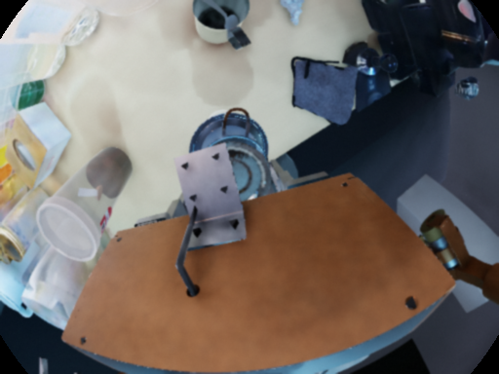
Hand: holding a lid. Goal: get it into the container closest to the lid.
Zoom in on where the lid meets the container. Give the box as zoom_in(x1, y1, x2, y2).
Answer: zoom_in(170, 80, 310, 220)
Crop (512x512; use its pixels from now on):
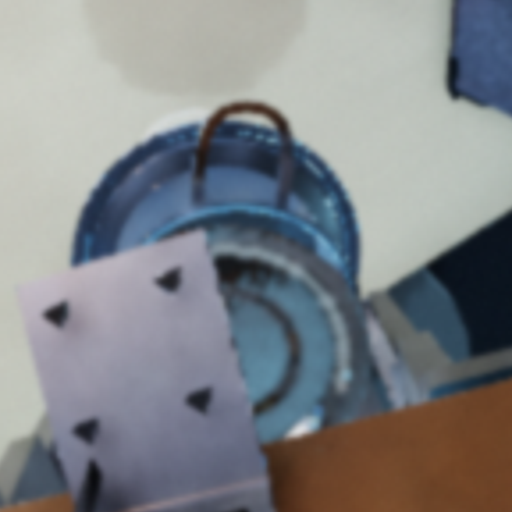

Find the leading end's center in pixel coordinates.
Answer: [226, 354]

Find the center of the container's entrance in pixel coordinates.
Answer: [234, 327]

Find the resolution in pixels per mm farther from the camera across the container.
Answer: 3.3

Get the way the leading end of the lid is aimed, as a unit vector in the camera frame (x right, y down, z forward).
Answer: [-0.07, -0.49, 0.87]

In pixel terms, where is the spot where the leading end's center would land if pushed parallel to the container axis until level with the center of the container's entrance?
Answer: [223, 340]

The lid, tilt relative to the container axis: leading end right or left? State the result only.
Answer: right

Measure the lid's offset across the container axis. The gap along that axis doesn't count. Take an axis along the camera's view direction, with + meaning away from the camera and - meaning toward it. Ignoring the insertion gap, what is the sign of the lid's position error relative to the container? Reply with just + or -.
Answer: +

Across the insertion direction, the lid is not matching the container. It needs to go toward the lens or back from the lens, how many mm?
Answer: Toward the lens, 3.0 mm.
